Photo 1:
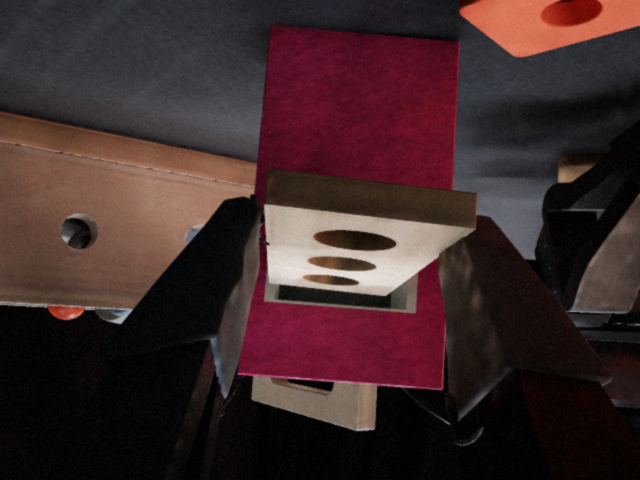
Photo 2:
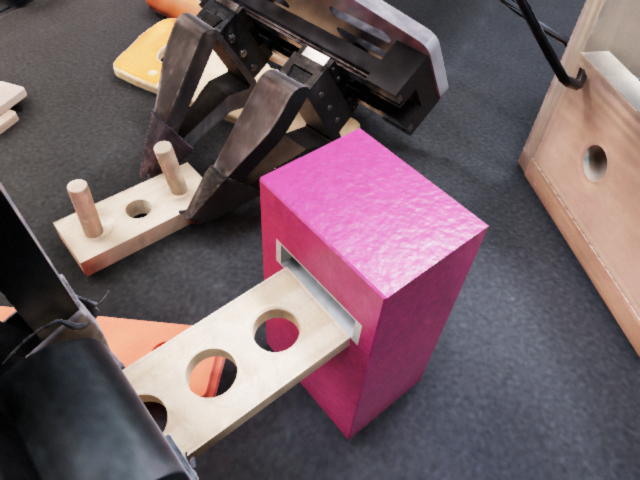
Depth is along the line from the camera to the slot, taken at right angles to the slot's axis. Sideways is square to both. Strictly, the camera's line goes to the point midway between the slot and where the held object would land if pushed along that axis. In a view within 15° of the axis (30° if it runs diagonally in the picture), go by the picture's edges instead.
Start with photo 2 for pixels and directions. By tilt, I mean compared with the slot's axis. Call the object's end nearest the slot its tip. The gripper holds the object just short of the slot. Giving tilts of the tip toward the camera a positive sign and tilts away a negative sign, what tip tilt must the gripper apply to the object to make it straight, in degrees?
-5°

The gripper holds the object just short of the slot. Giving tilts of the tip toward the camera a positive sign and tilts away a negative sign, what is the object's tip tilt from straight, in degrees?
+5°

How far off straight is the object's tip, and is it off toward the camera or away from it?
5°, toward the camera

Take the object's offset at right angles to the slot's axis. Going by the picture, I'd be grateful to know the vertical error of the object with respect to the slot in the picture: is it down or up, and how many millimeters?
Down, 4 mm
